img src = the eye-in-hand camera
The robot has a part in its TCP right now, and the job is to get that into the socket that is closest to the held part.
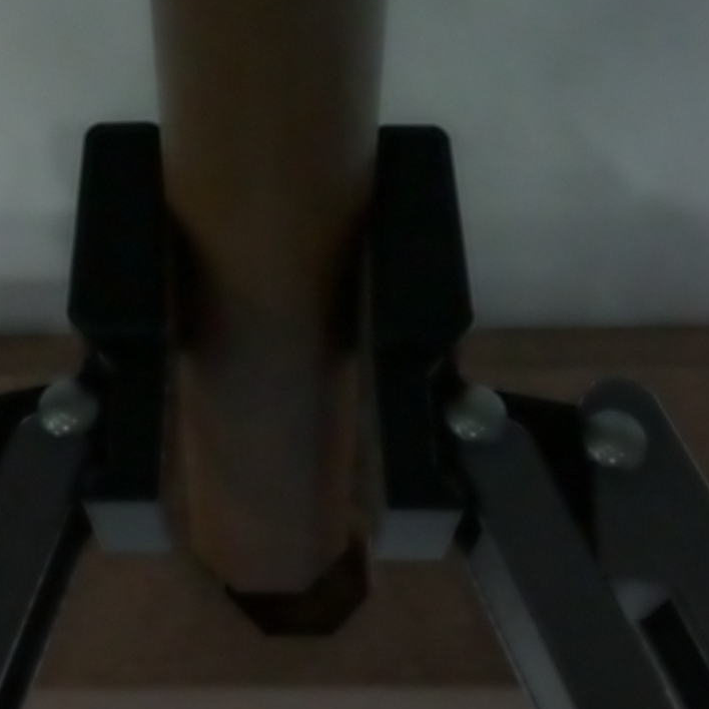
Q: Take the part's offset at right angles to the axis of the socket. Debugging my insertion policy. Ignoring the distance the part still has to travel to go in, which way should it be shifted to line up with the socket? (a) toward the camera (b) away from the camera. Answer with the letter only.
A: a

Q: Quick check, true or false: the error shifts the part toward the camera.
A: False

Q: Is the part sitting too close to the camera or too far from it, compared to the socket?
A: Too far

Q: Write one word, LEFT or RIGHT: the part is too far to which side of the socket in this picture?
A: LEFT

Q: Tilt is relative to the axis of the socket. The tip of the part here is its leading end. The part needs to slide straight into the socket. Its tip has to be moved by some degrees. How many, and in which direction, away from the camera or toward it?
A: 12 degrees, away from the camera.

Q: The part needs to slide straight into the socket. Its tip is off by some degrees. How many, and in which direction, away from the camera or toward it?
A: 12 degrees, toward the camera.
